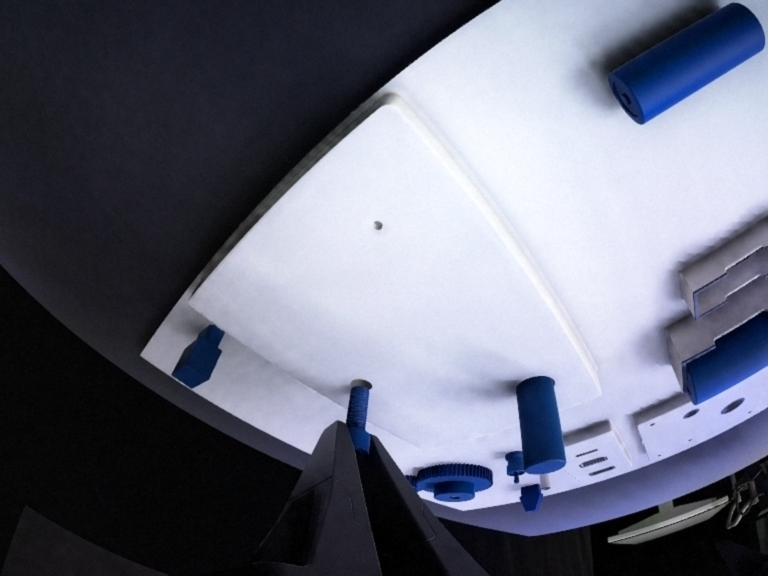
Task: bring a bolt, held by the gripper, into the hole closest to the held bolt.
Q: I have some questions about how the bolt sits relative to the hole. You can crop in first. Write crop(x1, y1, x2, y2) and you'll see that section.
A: crop(300, 340, 410, 450)
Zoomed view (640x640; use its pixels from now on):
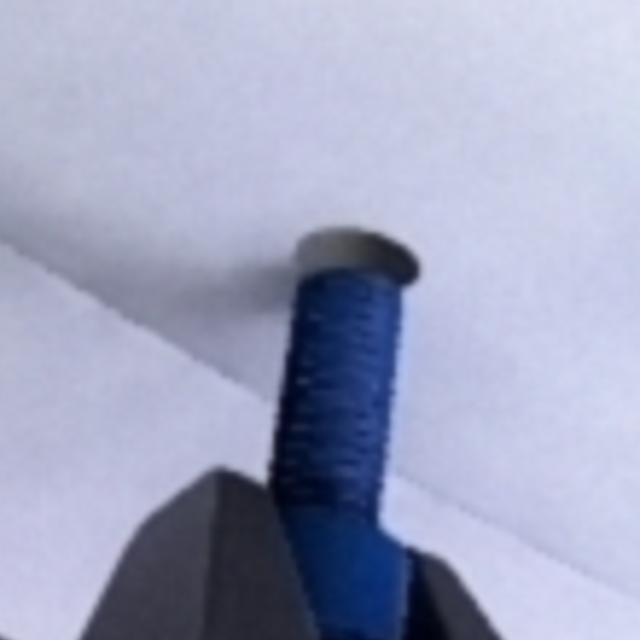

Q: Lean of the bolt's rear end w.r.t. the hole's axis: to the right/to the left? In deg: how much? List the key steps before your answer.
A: Leading end at (349, 296)
20 mm back along its center line: (317, 541)
If it were straight, that would be at (306, 542)
The difference has a component of 10.6 px to the right
At about 14.75 px/mm, that's 10.6 / 14.75 = 0.7 mm
Its rear end leans asin(0.7 / 20) = 2° that way, so its leading end points to the left
Final answer: 2 degrees right

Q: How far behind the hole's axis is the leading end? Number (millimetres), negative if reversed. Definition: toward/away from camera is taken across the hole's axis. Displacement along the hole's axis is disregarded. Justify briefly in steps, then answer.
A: Leading end at (349, 296), hole at (356, 263)
Gap along the axis ≈ 0.7 mm
Pushed straight in, it lands at (351, 287)
Its miss has a component of 25.2 px away from the viewer
Scale that way ≈ 6.8 px/mm
Offset = 25.2 / 6.8 = 3.7 mm
Final answer: 3.7
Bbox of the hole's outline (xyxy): [294, 229, 418, 295]
